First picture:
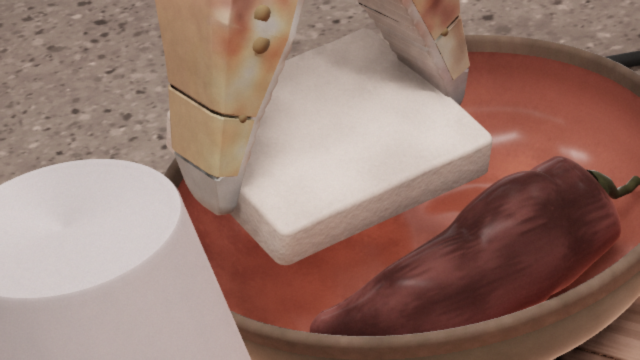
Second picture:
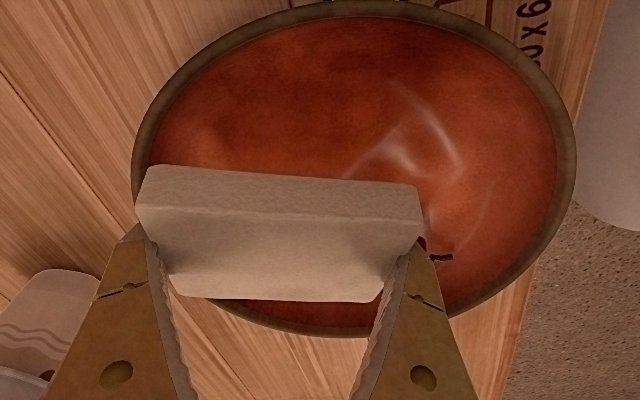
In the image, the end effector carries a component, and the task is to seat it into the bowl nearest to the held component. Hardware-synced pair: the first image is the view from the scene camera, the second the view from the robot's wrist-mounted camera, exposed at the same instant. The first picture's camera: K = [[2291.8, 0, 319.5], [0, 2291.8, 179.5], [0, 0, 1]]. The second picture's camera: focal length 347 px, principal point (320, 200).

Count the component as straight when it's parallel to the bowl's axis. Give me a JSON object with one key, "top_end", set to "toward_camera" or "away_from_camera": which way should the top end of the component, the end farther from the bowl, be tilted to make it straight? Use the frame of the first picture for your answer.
{"top_end": "away_from_camera"}
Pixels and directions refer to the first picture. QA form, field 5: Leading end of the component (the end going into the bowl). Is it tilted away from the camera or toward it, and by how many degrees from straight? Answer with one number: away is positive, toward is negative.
11°
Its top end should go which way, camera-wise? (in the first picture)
Away from the camera.
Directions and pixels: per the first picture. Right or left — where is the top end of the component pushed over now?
It is pushed over to the right.
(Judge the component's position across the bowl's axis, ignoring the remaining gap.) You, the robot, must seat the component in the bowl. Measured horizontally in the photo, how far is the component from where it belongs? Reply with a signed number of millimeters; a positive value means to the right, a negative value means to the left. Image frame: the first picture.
-32.1 mm
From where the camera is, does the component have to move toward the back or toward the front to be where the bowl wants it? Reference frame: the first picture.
back
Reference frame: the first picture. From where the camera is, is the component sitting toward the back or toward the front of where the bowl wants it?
front
